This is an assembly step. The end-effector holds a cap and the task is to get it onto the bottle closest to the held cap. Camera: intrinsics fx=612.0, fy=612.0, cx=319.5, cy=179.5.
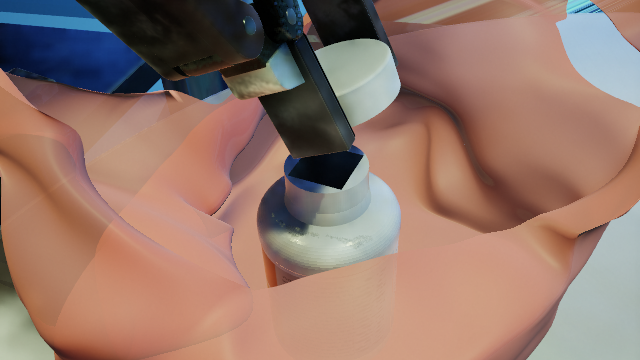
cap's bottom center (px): (343, 99)
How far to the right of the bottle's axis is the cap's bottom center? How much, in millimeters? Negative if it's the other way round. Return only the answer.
+6.5
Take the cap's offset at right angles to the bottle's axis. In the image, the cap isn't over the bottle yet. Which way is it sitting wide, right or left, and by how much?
Right, 6.5 mm
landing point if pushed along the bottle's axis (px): (344, 165)
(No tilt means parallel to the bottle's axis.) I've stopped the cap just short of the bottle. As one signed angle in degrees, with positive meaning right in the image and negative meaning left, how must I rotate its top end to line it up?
17°
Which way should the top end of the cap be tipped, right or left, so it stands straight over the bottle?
It should be tipped right.
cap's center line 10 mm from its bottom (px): (333, 73)
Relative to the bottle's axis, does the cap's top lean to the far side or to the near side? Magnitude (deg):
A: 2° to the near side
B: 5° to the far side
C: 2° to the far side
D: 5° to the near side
B
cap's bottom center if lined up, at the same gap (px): (323, 99)
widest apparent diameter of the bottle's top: 86 px
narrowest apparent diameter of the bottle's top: 53 px
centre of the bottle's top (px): (326, 165)
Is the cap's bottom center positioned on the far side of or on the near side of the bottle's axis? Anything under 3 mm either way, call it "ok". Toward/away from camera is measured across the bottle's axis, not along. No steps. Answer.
ok
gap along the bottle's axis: 27.7 mm
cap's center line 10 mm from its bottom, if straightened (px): (342, 73)
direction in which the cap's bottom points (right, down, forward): [0.34, 0.77, 0.54]
